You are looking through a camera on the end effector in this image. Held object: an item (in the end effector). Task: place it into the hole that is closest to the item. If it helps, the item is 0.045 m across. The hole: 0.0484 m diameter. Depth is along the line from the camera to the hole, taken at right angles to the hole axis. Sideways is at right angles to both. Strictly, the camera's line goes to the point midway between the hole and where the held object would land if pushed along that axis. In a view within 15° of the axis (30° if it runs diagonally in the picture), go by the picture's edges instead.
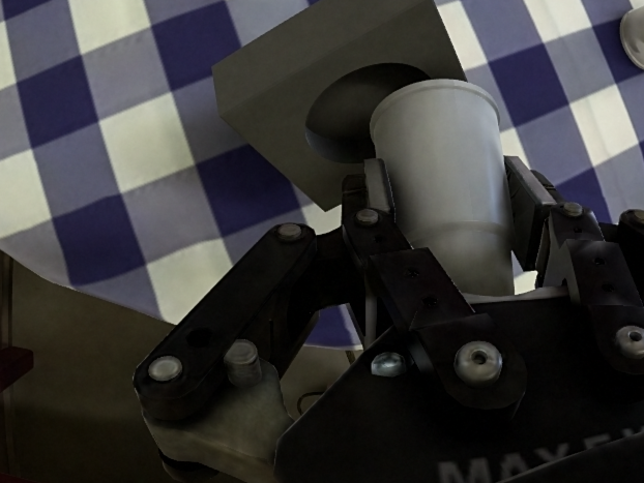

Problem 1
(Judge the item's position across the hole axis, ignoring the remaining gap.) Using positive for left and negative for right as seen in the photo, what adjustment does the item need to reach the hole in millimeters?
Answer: +18 mm
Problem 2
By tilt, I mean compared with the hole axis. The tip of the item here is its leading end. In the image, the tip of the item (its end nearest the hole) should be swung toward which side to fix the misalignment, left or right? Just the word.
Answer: left
